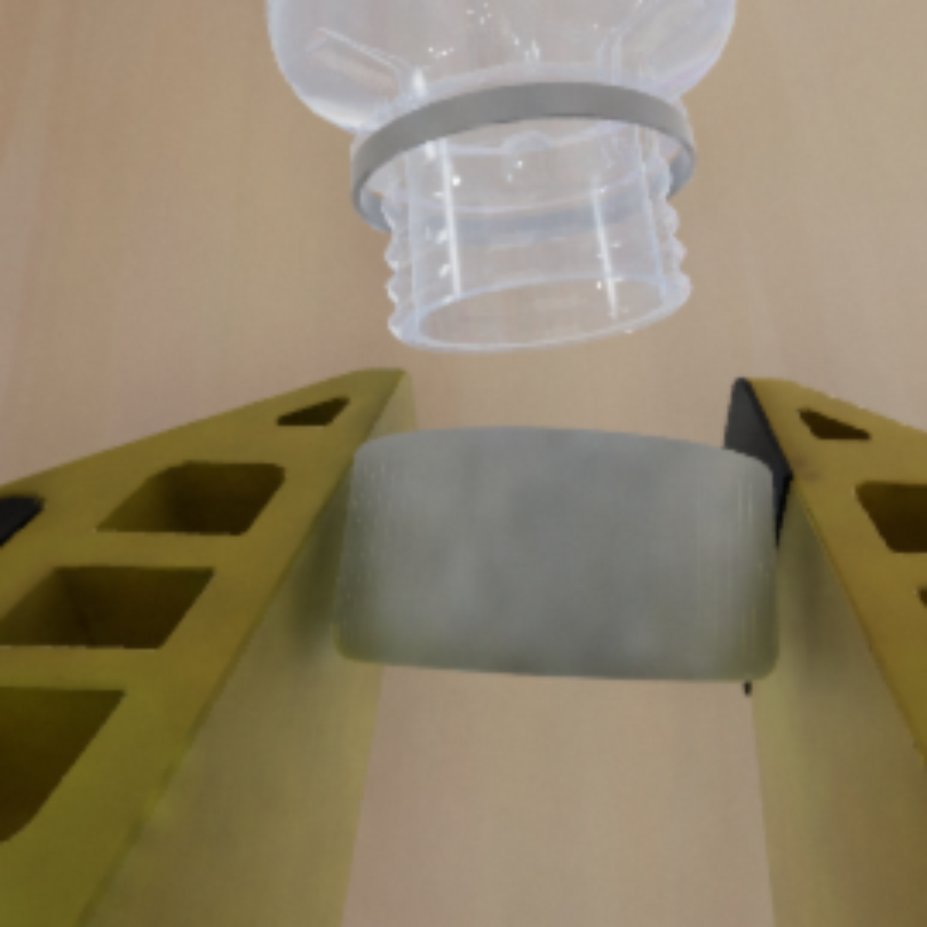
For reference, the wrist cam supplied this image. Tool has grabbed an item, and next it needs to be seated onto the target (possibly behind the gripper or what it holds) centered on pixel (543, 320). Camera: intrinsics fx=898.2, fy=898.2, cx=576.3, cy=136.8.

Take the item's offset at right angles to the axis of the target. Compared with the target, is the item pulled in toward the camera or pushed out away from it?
Pulled in
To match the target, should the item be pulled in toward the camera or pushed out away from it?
Pushed out
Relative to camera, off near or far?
Near
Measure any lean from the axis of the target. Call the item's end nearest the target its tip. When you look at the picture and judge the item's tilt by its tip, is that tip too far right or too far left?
The tip is too far right.
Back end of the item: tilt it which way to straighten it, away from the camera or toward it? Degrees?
Away from the camera, 5°
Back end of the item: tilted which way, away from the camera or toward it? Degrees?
Toward the camera, 5°
